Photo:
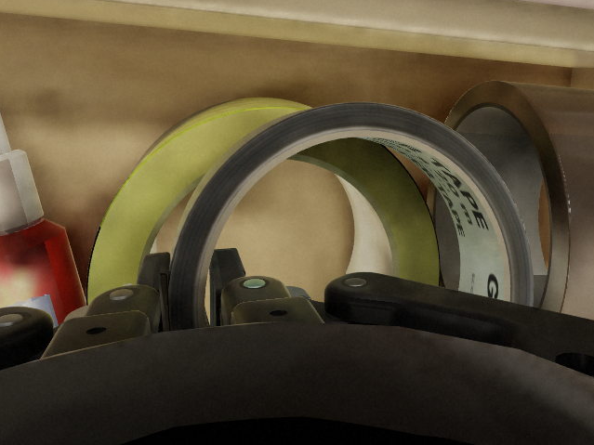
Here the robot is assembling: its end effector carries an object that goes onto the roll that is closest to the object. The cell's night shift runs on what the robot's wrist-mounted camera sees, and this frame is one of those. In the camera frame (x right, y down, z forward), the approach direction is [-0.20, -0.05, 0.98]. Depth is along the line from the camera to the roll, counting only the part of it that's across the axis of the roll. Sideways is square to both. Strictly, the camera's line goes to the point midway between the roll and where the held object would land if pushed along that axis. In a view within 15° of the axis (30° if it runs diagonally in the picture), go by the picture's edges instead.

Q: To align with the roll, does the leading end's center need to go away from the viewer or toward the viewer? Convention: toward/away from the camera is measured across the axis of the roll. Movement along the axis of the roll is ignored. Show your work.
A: Leading end at (338, 269), roll at (273, 284)
Gap along the axis ≈ 15.1 mm
Pushed straight on, it lands at (327, 252)
Its miss has a component of 4.4 px toward the viewer
Scale that way ≈ 3.13 px/mm
Offset = 4.4 / 3.13 = 1.4 mm
Final answer: Away
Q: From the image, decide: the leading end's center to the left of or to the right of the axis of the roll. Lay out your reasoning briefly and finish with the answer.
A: Leading end at (338, 269), roll at (273, 284)
Gap along the axis ≈ 15.1 mm
Pushed straight on, it lands at (327, 252)
Its miss has a component of 62.3 px to the right
Scale that way ≈ 3.32 px/mm
Offset = 62.3 / 3.32 = 18.8 mm
Final answer: Right
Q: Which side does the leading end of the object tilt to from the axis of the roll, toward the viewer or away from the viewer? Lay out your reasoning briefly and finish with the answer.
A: If it were straight, the object would be seen about 24° from end-on
It's seen about 19° from end-on
Its rear end leans 24 - 19 = 5° toward the viewer, so its leading end points away from the viewer
Final answer: Away
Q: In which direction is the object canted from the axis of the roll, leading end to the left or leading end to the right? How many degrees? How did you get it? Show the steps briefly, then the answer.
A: Leading end at (338, 269)
10 mm back along its center line: (347, 278)
If it were straight, that would be at (346, 282)
The difference has a component of 2.9 px to the right
At about 3.78 px/mm, that's 2.9 / 3.78 = 0.8 mm
Its rear end leans asin(0.8 / 10) = 5° that way, so its leading end points to the left
Final answer: 5 degrees left
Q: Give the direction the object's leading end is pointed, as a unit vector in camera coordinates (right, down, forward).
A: [-0.23, 0.08, 0.97]
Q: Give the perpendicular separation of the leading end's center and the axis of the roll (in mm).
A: 18.8
